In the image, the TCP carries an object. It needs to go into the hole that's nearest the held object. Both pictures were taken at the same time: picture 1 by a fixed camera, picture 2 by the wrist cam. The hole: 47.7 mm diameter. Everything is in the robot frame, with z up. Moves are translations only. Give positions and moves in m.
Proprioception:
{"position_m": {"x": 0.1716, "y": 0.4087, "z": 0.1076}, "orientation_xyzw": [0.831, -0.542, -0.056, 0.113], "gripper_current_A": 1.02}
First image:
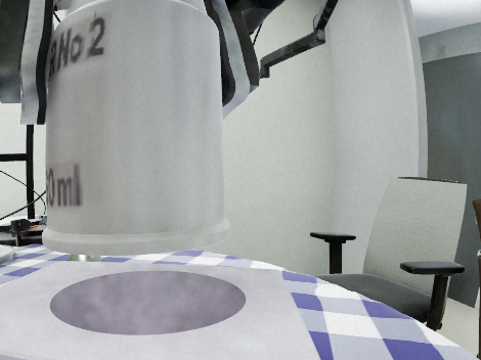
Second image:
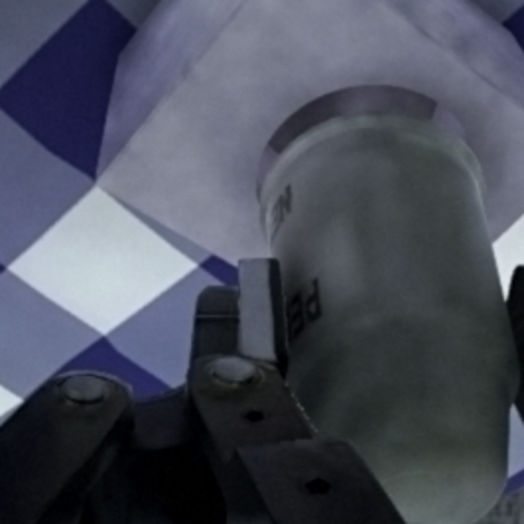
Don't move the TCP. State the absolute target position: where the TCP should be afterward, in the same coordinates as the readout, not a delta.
{"x": 0.1716, "y": 0.4087, "z": 0.1076}

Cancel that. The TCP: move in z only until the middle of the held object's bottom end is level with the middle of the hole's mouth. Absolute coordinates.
{"x": 0.1716, "y": 0.4087, "z": 0.0931}
